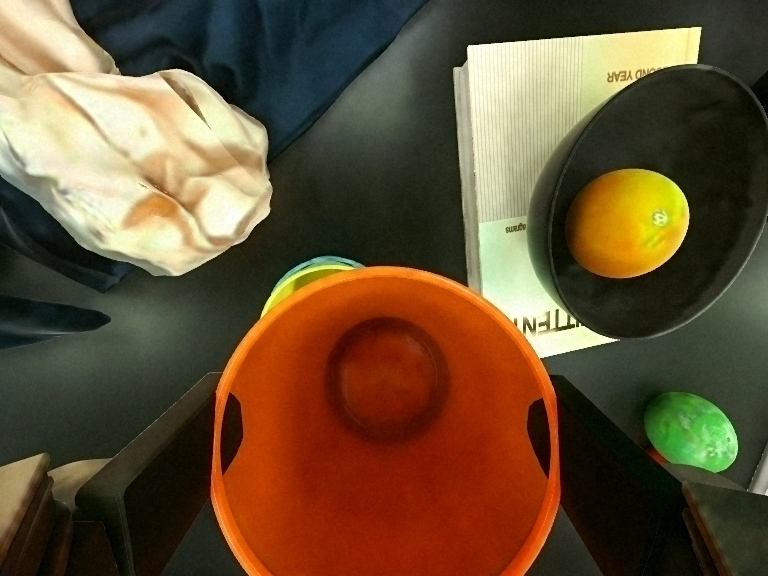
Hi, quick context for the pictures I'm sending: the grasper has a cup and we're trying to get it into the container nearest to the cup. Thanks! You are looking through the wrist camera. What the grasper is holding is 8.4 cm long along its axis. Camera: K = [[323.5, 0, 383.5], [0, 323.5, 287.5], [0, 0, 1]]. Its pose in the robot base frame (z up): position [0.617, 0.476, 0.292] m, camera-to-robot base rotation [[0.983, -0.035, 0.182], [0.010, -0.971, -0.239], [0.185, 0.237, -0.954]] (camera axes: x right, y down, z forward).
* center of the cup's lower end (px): [386, 377]
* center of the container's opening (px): [332, 334]
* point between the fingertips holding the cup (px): [384, 390]
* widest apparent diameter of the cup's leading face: 113 px
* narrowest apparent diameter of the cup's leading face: 109 px
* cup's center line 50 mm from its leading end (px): [385, 404]
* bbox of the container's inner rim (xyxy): [262, 269, 396, 394]
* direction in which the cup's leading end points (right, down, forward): [0.01, 0.11, 0.99]
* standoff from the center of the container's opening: 33.8 mm
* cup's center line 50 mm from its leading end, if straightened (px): [415, 454]
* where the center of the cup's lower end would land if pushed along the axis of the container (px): [375, 347]

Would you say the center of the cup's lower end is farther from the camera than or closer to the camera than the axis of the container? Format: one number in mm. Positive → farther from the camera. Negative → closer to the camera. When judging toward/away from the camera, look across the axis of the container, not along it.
14.6

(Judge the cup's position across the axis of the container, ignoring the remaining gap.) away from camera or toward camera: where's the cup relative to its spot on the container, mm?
away from camera, 14.6 mm

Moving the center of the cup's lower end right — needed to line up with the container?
no

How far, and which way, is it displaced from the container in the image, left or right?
21.1 mm right

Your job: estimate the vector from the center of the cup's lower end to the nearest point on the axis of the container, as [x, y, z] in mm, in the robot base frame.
[-23.7, 9.8, 0.0]

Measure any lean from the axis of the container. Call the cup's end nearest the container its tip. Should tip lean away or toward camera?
toward

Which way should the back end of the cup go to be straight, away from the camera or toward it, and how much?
Away from the camera, 22 degrees.

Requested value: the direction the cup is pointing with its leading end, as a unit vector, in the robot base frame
[0.19, -0.34, -0.92]

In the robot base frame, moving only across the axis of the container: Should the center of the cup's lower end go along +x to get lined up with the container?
no

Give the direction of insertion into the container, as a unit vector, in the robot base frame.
[0.00, 0.00, -1.00]
